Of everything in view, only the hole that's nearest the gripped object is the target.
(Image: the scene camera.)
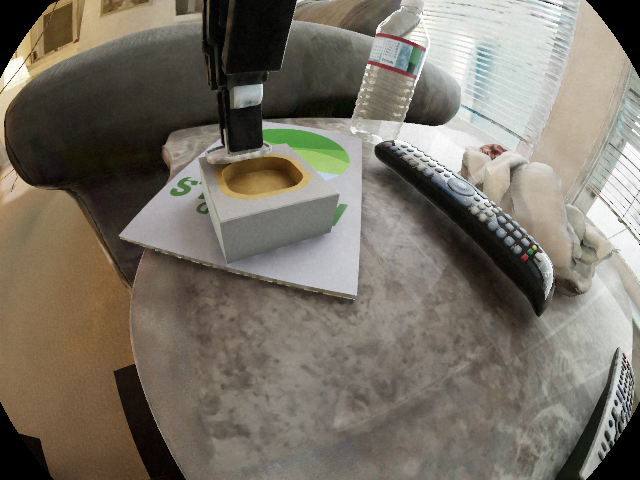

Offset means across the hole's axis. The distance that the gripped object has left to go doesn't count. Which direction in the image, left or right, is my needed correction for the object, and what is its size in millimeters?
Right, 14.3 mm
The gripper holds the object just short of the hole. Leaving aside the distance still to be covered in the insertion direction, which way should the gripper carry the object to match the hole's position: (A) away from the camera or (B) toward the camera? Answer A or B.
B
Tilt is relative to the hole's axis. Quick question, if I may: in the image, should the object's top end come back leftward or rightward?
It should come back 4.9° rightward.
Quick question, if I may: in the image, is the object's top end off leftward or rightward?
It is off 4.9° leftward.
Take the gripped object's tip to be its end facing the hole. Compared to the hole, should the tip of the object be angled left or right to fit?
Left.
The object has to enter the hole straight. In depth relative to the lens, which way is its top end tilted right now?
Away from the lens
